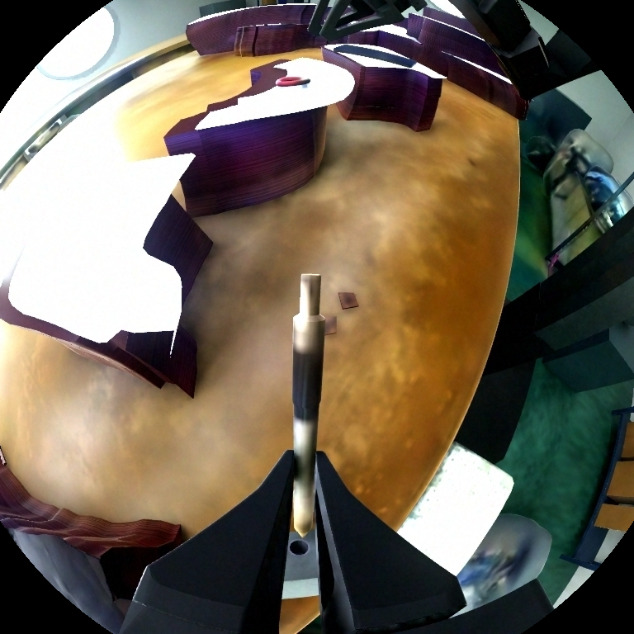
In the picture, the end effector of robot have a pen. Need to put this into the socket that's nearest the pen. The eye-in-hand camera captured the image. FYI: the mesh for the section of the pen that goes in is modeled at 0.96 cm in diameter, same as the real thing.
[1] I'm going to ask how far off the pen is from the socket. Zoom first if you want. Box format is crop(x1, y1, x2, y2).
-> crop(250, 490, 350, 590)
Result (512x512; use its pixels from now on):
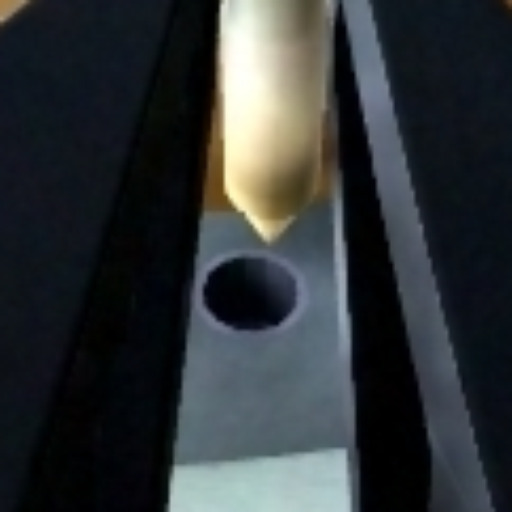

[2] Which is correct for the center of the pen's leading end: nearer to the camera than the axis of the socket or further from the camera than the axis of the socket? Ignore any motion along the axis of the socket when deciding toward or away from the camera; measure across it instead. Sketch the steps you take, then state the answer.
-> Leading end at [270, 239], socket at [250, 292]
Gap along the axis ≈ 2.5 mm
Pushed straight in, it lands at [270, 248]
Its miss has a component of 44.1 px further from the camera
Scale that way ≈ 7.23 px/mm
Offset = 44.1 / 7.23 = 6.1 mm
=> further

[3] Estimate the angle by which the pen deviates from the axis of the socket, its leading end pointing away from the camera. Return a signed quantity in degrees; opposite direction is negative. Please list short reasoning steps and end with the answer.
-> If it were straight, the pen would be seen about 29° from end-on
It's seen about 28° from end-on
Its tail end leans 29 - 28 = 1° nearer to the camera, so its leading end points further from the camera
=> 1

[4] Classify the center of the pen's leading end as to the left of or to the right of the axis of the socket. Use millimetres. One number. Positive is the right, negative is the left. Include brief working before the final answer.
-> Leading end at [270, 239], socket at [250, 292]
Gap along the axis ≈ 2.5 mm
Pushed straight in, it lands at [270, 248]
Its miss has a component of 20.7 px to the right
Scale that way ≈ 9.25 px/mm
Offset = 20.7 / 9.25 = 2.2 mm
=> 2.2

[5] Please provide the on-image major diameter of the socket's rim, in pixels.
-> 96 px

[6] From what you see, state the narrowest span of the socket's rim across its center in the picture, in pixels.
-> 74 px

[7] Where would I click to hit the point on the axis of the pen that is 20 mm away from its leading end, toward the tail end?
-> [272, 152]

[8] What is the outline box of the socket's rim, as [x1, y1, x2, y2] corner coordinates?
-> [202, 255, 298, 331]

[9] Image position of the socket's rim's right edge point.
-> [298, 292]

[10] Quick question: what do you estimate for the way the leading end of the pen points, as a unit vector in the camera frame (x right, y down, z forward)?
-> [-0.04, 0.97, 0.22]

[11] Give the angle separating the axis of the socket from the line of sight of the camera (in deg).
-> 26°
